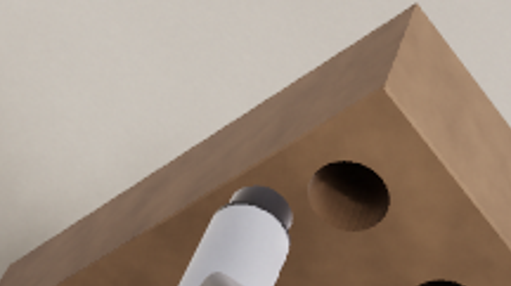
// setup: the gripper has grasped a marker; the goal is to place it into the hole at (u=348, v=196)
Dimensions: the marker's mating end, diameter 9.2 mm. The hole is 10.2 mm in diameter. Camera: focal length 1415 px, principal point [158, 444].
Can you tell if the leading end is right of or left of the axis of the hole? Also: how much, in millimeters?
left, 8.8 mm
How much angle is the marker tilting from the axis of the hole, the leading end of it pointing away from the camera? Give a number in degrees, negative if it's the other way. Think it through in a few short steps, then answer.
If it were straight, the marker would be seen about 38° from end-on
It's seen about 38° from end-on
Its tail end leans 38 - 38 = 0°
Answer: 0
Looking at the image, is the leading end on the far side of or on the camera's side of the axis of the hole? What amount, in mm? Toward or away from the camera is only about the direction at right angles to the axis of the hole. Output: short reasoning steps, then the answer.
Leading end at [261, 210], hole at [348, 196]
Gap along the axis ≈ 15.2 mm
Pushed straight in, it lands at [293, 138]
Its miss has a component of 33.8 px towards the camera
Scale that way ≈ 6.86 px/mm
Offset = 33.8 / 6.86 = 4.9 mm
Answer: camera's side, 4.9 mm
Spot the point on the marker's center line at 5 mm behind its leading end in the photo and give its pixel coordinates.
[250, 235]
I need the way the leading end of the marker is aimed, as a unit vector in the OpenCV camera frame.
[0.31, -0.68, 0.67]
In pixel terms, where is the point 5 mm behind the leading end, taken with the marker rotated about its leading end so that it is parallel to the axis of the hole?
[250, 235]
